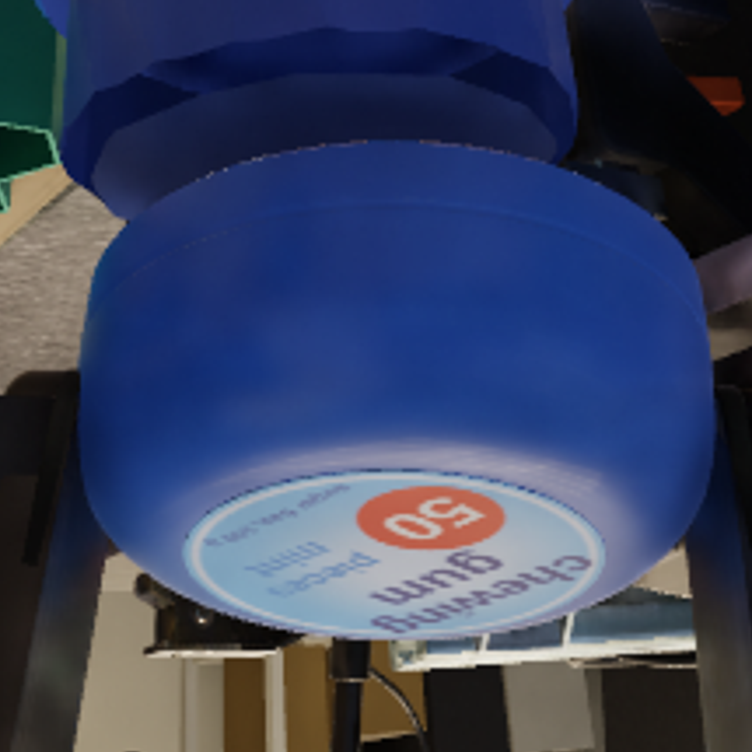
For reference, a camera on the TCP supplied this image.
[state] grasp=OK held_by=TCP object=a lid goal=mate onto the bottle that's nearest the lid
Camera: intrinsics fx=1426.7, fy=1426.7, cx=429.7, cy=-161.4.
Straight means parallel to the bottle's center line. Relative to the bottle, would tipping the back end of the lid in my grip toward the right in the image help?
Yes
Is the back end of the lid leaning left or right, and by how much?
Left, 4°
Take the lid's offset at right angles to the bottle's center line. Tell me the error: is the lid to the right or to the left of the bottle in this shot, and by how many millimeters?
To the right, 5.6 millimeters
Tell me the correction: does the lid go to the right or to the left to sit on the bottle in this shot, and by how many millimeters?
To the left, 5.6 millimeters
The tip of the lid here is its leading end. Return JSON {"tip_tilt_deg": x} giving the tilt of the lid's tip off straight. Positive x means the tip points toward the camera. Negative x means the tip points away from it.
{"tip_tilt_deg": -12}
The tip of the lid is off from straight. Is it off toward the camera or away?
away
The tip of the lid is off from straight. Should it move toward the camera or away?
toward
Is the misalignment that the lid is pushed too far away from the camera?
Yes
